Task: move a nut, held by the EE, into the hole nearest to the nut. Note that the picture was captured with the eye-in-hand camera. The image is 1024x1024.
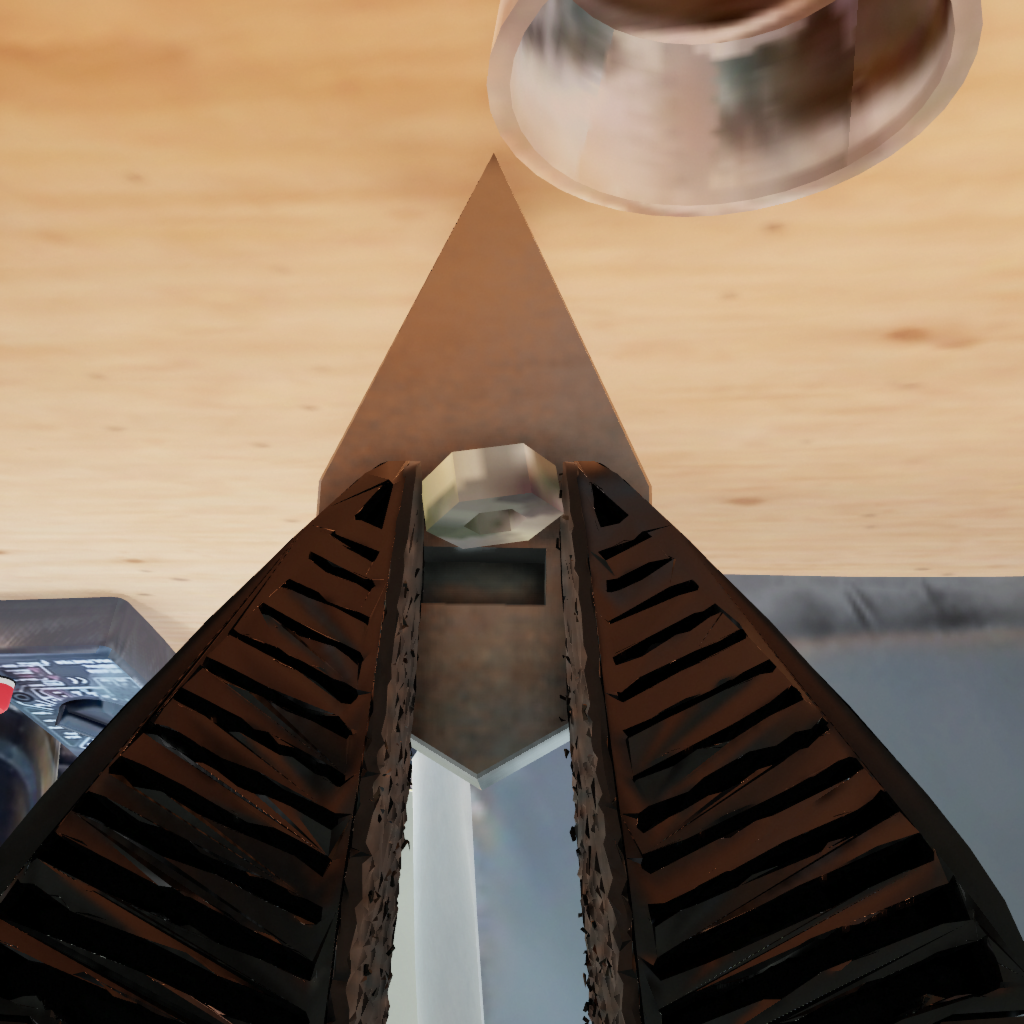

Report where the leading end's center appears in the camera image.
x=492, y=521
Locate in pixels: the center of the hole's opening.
x=482, y=575
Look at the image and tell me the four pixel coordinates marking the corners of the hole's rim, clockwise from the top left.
x=420, y=546, x=546, y=548, x=545, y=605, x=417, y=603
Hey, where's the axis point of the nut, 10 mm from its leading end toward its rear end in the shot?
x=491, y=478
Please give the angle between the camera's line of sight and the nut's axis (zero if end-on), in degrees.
23
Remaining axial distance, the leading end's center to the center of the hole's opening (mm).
Can't tell exactly when looking along the axis: roughly 16 to 30 mm. A look from the side would settle it.
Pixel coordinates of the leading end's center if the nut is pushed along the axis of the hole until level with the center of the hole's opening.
x=495, y=576
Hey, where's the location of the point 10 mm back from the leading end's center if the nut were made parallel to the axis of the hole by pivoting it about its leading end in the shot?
x=489, y=488
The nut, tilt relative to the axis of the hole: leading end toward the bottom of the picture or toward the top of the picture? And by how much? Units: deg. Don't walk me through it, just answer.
6 degrees down
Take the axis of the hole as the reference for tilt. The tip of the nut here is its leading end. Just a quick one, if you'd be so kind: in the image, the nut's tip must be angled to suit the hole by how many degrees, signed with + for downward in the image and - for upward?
-6°
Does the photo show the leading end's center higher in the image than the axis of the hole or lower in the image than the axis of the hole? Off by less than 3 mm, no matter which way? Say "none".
none
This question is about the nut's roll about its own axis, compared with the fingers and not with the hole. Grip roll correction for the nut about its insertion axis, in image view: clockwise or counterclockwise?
clockwise
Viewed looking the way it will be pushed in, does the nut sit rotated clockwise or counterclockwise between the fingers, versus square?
counterclockwise
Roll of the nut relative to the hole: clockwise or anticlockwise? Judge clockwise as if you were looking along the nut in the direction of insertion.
Anticlockwise
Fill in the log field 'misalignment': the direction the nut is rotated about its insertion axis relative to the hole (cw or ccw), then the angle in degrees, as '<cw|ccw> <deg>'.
ccw 9
